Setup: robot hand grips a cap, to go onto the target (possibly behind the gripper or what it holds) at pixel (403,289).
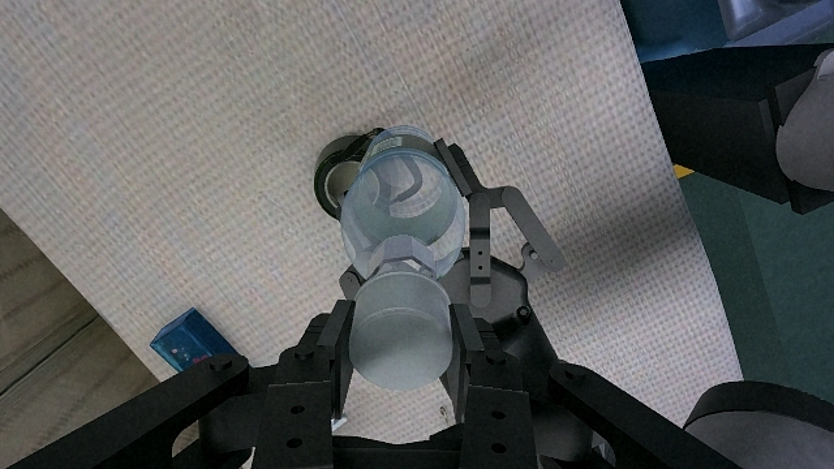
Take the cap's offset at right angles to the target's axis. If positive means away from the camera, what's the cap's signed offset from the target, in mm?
+4.5 mm

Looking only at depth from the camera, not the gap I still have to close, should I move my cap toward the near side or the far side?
Toward the near side.

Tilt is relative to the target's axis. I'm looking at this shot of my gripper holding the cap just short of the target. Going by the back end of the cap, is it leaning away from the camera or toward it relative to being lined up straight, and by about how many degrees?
Away from the camera, 5°
